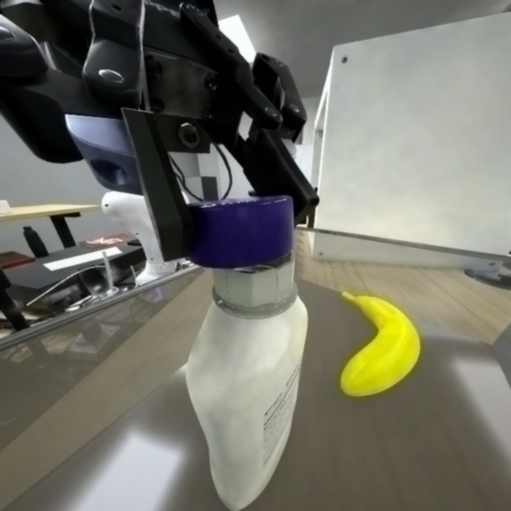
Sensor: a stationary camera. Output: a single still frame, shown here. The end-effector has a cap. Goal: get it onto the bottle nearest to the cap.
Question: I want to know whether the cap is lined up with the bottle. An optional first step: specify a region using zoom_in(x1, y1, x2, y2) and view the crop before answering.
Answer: zoom_in(170, 100, 420, 350)
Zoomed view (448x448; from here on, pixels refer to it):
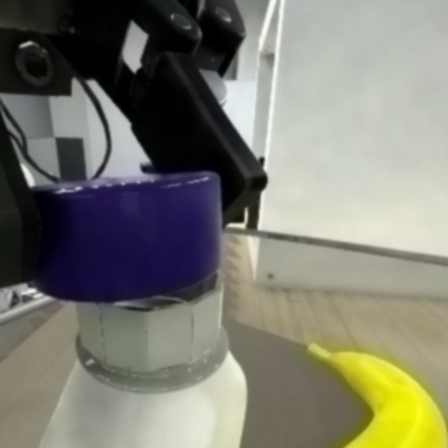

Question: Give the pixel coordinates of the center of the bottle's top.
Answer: (148, 274)

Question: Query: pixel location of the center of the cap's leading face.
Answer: (124, 264)

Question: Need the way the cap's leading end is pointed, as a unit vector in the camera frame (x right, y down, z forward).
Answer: [0.08, 0.93, 0.35]

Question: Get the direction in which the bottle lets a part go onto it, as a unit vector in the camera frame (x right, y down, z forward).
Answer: [0.03, 0.92, 0.39]

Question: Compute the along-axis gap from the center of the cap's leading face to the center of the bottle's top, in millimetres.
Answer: 5 mm

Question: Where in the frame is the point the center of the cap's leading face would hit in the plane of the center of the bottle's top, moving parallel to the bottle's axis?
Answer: (126, 284)

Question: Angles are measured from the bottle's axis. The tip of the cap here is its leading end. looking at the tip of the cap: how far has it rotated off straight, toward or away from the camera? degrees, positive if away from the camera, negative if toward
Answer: -3°

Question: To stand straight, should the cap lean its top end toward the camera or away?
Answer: toward

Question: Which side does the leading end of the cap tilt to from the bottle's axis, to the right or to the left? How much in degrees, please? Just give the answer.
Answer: Right, 3°

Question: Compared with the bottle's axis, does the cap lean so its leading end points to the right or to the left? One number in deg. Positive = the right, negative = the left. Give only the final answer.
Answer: 3

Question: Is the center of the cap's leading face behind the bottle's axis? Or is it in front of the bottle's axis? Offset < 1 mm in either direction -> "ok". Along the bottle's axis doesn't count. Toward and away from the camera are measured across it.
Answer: In front

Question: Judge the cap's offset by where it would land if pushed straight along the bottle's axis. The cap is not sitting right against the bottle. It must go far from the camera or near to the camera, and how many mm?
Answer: Far from the camera, by 5 mm.

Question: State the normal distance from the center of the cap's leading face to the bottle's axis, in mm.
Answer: 8 mm
